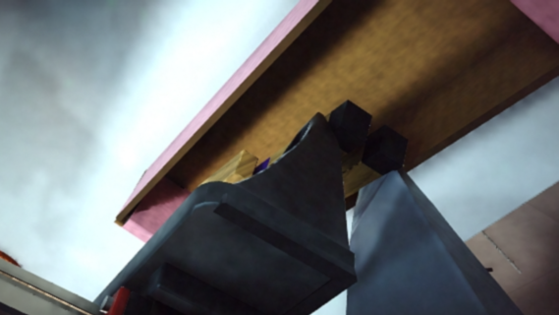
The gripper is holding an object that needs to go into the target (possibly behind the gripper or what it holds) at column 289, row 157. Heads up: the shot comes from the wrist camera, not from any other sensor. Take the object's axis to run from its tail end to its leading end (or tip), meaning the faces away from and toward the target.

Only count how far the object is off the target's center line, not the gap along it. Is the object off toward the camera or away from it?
away
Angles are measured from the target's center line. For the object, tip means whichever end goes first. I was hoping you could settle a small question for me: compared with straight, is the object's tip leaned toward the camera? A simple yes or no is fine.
Yes
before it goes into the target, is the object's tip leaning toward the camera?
yes
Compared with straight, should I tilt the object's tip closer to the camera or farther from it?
Farther from the camera.
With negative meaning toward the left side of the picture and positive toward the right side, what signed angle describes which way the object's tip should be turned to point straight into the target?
+3°
